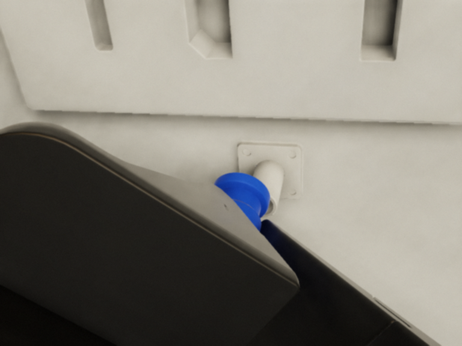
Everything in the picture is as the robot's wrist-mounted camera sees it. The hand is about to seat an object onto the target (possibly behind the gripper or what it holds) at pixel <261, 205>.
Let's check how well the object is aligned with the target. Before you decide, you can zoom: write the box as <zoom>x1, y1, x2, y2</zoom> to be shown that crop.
<zoom>190, 130, 310, 250</zoom>
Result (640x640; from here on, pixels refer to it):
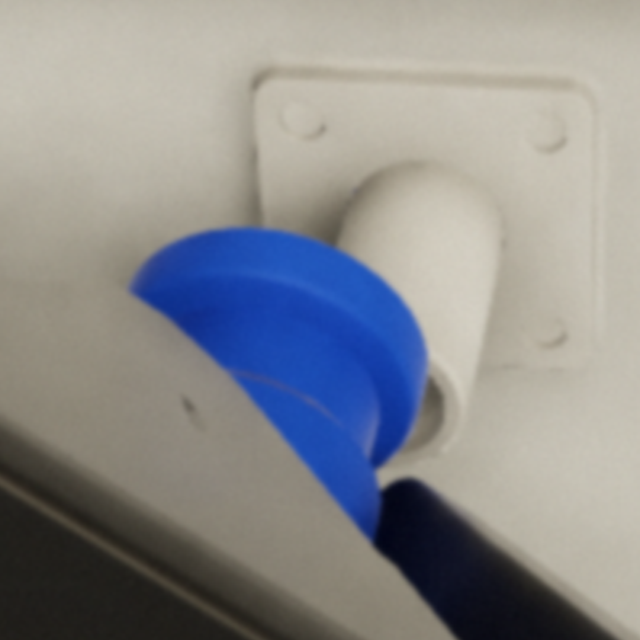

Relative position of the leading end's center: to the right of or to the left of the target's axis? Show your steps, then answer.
Leading end at [275, 337], target at [379, 404]
Gap along the axis ≈ 2.1 mm
Pushed straight on, it lands at [283, 311]
Its miss has a component of 117.7 px to the left
Scale that way ≈ 21.16 px/mm
Offset = 117.7 / 21.16 = 5.6 mm
So: left

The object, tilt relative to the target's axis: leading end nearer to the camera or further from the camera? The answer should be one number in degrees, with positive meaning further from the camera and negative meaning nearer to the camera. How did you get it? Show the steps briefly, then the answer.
Leading end at [275, 337]
10 mm back along its center line: [226, 495]
If it were straight, that would be at [232, 472]
The difference has a component of 24.7 px further from the camera
At about 17.26 px/mm, that's 24.7 / 17.26 = 1.4 mm
Its tail end leans asin(1.4 / 10) = 8° that way, so its leading end points nearer to the camera
So: -8

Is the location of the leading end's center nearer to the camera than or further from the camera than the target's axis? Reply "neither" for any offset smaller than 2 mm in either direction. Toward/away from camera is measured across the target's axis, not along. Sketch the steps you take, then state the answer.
Leading end at [275, 337], target at [379, 404]
Gap along the axis ≈ 2.1 mm
Pushed straight on, it lands at [283, 311]
Its miss has a component of 63.2 px nearer to the camera
Scale that way ≈ 16.55 px/mm
Offset = 63.2 / 16.55 = 3.8 mm
So: nearer
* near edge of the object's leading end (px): [303, 228]
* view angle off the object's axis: 46°
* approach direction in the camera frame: [0.20, -0.56, 0.81]
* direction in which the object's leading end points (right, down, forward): [0.23, -0.66, 0.71]
